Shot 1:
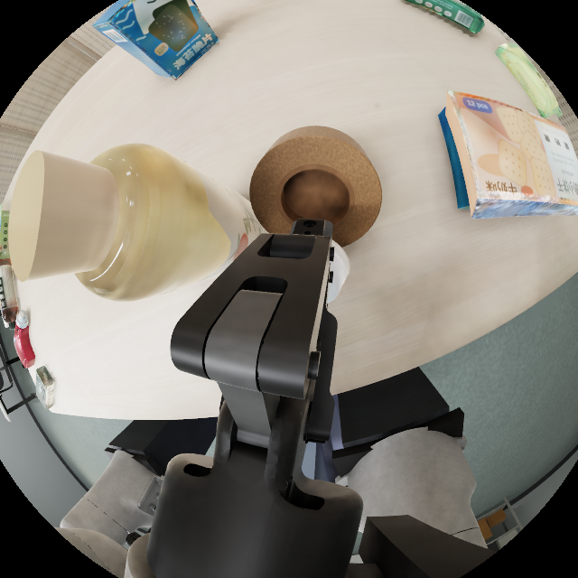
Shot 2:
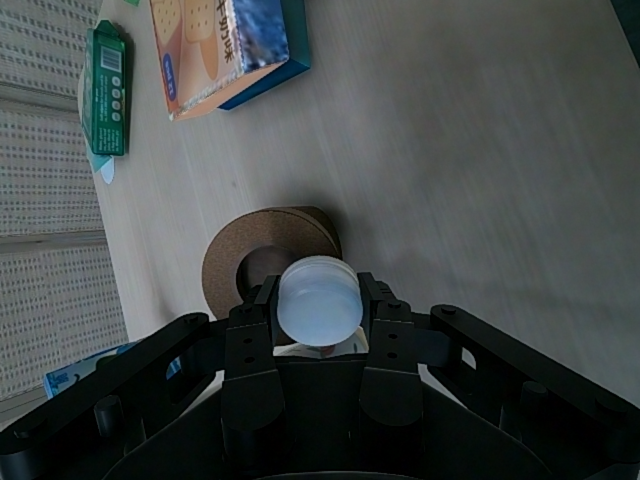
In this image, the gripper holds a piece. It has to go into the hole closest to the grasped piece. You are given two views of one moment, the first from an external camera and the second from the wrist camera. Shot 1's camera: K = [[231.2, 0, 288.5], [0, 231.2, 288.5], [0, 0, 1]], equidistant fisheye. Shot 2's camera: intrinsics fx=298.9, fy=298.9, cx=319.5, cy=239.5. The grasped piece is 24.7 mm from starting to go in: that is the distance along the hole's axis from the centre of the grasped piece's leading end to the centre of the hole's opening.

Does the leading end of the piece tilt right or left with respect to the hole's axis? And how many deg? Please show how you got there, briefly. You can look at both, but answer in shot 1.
Leading end at [318, 260]
10 mm back along its center line: [312, 270]
If it were straight, that would be at [317, 271]
The difference has a component of 5.6 px left
At about 1.69 px/mm, that's 5.6 / 1.69 = 3.3 mm
Its tail end leans asin(3.3 / 10) = 19° that way, so its leading end points right
Answer: Right, 19°

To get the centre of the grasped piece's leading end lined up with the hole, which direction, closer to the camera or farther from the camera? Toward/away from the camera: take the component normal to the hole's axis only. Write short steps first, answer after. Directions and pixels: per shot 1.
Shot 1: leading end at [318, 260], hole at [315, 201]
Shot 2: leading end at [319, 289], hole at [272, 281]
Let g be the gap along the axis, d the offset away from shot 1's camera, and s the offset to the right in shot 1
s ≈ 3.9 mm
In shot 1 it looks 36.0 mm out along the axis: 0.47 g + 0.88 d - 0.02 s = 36.0
In shot 2 it looks -6.8 mm out along the axis: 0.32 g - 0.41 d - 0.85 s = -6.8
Solving: g = 24.7 mm, d = 27.8 mm
Answer: Closer

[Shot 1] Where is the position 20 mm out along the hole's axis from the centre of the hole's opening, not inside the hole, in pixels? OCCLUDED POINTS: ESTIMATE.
[314, 217]

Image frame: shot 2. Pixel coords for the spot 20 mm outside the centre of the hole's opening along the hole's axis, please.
[266, 292]

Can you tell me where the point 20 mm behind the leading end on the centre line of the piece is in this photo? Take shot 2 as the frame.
[320, 316]

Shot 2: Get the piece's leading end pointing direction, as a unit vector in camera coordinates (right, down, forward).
[-0.03, -0.48, 0.88]

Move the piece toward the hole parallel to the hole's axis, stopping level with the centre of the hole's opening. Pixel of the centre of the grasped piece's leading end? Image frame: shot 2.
[319, 276]

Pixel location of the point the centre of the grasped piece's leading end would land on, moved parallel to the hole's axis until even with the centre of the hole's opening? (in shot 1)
[319, 236]

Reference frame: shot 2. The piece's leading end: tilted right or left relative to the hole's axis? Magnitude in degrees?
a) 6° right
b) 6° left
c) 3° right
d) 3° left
b

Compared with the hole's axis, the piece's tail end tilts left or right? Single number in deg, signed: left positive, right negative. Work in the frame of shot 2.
-6
